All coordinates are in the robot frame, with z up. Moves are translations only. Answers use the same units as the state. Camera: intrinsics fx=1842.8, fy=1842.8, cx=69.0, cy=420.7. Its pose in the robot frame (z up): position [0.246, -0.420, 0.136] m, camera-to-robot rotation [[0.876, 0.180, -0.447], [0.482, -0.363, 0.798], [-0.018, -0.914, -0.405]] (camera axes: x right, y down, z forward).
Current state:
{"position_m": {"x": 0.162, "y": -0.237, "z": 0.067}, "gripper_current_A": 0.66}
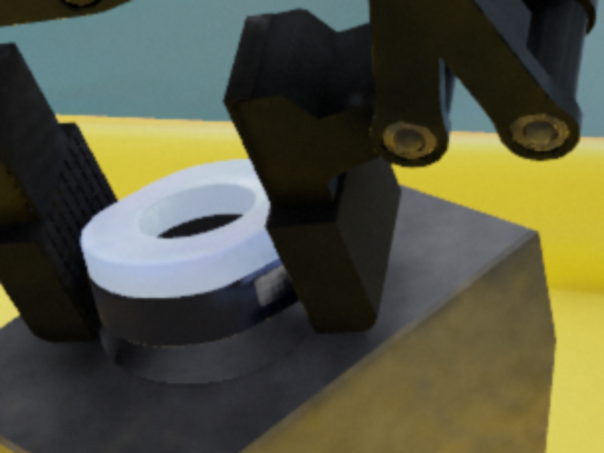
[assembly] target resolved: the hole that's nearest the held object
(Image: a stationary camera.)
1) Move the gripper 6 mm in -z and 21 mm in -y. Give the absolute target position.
{"x": 0.162, "y": -0.258, "z": 0.061}
